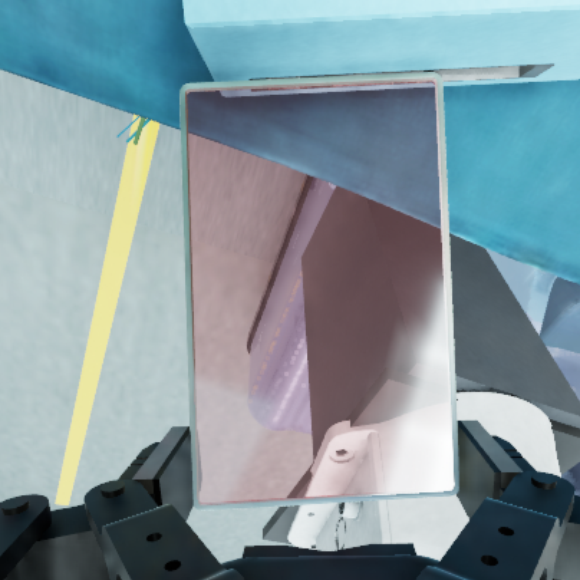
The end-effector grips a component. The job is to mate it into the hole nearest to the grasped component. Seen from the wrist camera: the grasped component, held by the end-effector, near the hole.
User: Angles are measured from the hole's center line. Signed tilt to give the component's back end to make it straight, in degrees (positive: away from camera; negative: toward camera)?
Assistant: +11°
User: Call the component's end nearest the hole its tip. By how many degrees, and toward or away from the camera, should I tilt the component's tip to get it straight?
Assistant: 11 degrees, toward the camera.
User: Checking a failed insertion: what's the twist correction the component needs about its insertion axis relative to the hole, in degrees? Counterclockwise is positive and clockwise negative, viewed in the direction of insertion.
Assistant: -2°
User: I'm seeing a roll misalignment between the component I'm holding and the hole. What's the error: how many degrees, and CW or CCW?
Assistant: 2° CCW
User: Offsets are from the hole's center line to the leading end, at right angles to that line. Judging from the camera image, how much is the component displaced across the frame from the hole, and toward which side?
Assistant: 26.5 mm toward the left
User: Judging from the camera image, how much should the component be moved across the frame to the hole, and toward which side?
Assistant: 26.5 mm toward the right
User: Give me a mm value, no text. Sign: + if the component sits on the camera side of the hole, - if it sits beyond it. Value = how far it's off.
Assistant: 12.1
